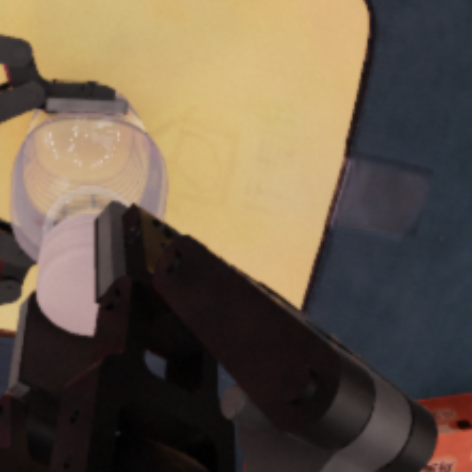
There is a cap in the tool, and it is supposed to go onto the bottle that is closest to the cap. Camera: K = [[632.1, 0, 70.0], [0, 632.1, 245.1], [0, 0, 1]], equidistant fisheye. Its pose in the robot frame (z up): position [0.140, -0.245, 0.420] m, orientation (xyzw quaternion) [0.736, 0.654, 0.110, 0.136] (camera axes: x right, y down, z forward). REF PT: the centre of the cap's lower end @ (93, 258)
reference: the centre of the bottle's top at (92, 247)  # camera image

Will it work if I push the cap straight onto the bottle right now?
Not yet. Swing the cap's back end 2 degrees right and 16 degrees to the near side, pivoting on its leading end. Then guide it straight on.
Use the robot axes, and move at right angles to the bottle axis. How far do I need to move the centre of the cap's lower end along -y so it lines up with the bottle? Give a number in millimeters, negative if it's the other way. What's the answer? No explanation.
0.3
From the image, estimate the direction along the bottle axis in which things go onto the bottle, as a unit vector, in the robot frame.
[0.00, 0.00, -1.00]
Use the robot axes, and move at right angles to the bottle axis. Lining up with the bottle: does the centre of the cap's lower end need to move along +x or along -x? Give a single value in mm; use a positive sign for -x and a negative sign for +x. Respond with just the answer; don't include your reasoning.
-0.1
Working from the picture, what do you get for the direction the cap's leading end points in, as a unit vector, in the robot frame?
[-0.26, 0.06, -0.96]
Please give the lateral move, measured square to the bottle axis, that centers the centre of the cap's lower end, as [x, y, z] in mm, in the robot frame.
[0.1, -0.3, 0.0]
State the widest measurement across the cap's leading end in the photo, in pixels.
109 px
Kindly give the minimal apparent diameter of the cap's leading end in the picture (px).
87 px
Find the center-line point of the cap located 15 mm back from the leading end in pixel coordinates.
(93, 291)
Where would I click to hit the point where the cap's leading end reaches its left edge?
(39, 260)
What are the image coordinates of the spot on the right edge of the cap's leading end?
(148, 257)
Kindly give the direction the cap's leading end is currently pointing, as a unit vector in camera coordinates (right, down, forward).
[0.04, -0.58, 0.81]
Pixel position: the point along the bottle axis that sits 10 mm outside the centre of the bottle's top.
(92, 259)
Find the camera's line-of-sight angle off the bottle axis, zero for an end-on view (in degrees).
20 degrees
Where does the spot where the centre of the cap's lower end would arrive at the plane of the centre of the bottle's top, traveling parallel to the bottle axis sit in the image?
(93, 247)
